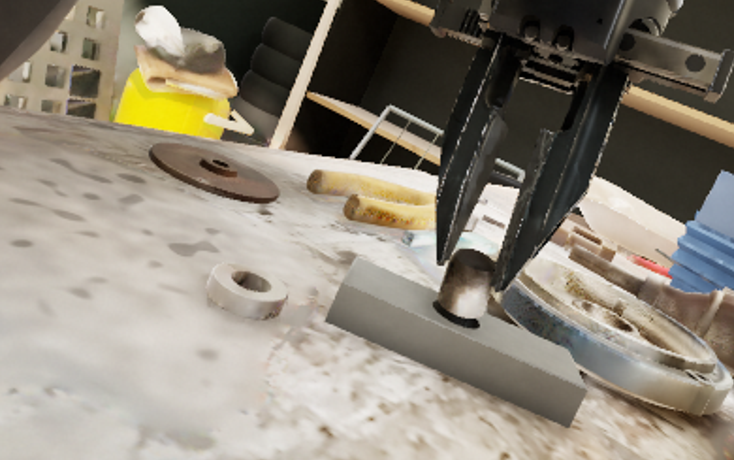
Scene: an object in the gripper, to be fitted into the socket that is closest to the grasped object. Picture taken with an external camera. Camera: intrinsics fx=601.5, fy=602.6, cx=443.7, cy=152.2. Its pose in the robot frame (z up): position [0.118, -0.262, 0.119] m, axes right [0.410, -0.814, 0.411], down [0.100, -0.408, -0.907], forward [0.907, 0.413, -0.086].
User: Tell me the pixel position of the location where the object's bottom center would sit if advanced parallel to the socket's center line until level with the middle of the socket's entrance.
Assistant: (456, 313)
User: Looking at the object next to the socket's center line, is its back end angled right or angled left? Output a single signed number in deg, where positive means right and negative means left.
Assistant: -5
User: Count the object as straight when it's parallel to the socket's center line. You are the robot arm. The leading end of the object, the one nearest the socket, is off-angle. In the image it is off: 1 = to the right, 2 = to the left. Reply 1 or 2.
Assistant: 1
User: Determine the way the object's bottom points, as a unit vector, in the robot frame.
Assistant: [0.19, -0.04, -0.98]
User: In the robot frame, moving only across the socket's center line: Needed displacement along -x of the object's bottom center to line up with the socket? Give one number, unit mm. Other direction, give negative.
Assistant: 1
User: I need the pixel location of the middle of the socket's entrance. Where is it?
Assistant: (456, 313)
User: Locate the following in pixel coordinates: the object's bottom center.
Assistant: (460, 303)
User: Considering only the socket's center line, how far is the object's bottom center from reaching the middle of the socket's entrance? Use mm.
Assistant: 4 mm
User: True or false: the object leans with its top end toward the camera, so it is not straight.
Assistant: True
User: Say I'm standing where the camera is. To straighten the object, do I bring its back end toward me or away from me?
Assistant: Away
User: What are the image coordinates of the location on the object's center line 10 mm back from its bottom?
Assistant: (469, 277)
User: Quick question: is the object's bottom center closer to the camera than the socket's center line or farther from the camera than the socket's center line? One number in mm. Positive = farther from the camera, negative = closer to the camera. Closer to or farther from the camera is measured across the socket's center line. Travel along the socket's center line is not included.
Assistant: 1
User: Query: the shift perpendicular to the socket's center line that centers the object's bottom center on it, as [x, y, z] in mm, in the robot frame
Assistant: [-0.8, -0.3, 0.0]
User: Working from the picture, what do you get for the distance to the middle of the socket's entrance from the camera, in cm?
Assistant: 20.6 cm
